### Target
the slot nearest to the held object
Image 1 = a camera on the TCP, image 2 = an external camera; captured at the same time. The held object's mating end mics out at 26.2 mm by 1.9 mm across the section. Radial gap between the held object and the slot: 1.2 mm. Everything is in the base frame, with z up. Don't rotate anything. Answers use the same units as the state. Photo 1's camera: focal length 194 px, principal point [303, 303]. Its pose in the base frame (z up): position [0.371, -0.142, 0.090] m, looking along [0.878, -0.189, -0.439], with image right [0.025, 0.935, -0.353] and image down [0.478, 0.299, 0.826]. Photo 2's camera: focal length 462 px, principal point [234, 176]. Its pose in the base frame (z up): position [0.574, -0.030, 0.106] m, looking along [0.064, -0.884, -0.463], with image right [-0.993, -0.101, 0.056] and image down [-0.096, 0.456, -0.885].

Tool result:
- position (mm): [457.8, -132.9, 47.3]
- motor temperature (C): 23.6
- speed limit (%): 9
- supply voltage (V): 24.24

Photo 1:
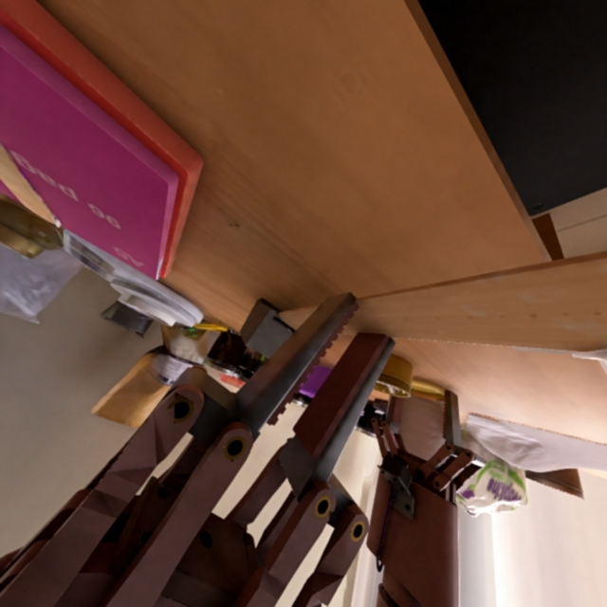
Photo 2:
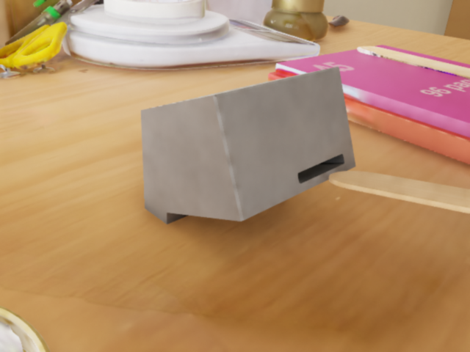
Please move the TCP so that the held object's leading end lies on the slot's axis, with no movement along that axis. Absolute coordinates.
[460.0, -132.3, 50.3]
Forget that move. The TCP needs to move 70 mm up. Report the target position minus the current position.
[0.0, 0.0, 70.0]
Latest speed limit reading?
9%
